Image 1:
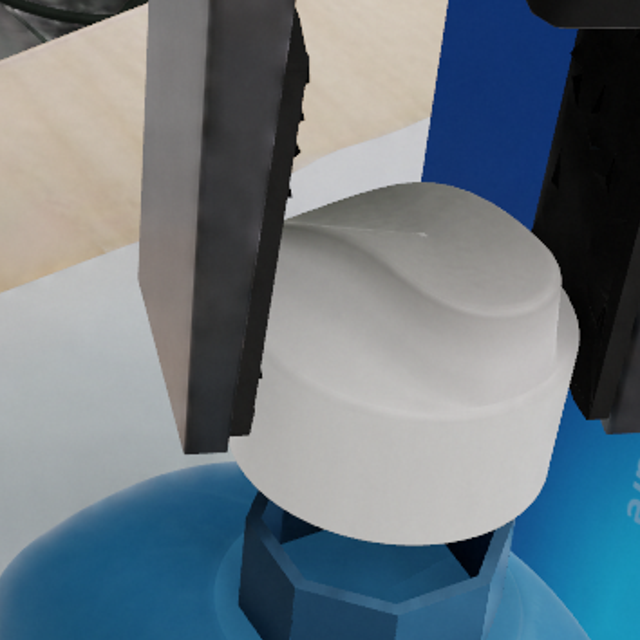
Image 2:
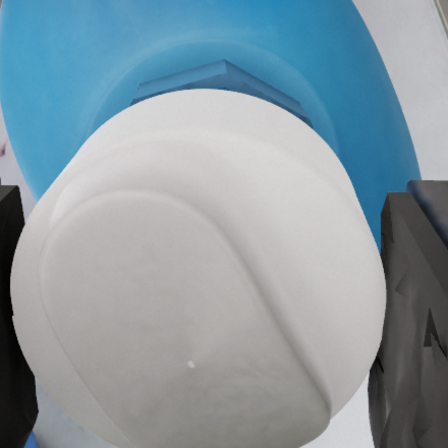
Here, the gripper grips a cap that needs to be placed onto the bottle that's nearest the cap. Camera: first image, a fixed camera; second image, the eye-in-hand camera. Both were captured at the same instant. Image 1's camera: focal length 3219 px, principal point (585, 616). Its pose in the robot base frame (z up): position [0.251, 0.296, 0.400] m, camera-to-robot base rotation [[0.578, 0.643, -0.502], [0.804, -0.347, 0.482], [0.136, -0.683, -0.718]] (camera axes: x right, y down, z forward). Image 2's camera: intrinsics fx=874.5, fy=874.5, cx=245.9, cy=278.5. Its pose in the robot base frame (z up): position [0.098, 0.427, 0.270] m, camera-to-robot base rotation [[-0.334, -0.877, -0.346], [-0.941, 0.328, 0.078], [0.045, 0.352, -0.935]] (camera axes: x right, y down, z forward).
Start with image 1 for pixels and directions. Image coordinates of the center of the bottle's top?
(382, 515)
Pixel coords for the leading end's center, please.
(388, 438)
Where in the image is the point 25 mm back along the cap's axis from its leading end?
(424, 228)
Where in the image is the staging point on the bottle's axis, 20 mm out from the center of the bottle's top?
(401, 365)
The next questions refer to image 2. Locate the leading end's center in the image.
(207, 243)
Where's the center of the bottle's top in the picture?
(212, 196)
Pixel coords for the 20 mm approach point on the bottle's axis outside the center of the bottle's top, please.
(214, 257)
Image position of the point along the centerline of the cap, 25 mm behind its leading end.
(190, 368)
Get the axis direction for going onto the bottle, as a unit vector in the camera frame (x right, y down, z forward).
[-0.04, -0.35, 0.93]
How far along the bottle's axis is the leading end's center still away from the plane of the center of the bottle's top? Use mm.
7.8 mm
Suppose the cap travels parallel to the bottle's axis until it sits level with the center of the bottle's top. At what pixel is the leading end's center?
(207, 221)
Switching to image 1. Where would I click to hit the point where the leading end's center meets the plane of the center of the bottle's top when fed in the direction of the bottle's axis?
(381, 495)
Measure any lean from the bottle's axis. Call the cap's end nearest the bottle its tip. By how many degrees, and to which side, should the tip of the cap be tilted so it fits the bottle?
1.8° to the right
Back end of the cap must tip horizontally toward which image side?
Left
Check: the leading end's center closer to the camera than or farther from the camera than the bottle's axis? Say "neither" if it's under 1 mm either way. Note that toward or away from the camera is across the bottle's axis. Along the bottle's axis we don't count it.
farther
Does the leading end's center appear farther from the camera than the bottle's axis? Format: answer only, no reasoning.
yes
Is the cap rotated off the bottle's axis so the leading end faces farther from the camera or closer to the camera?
closer
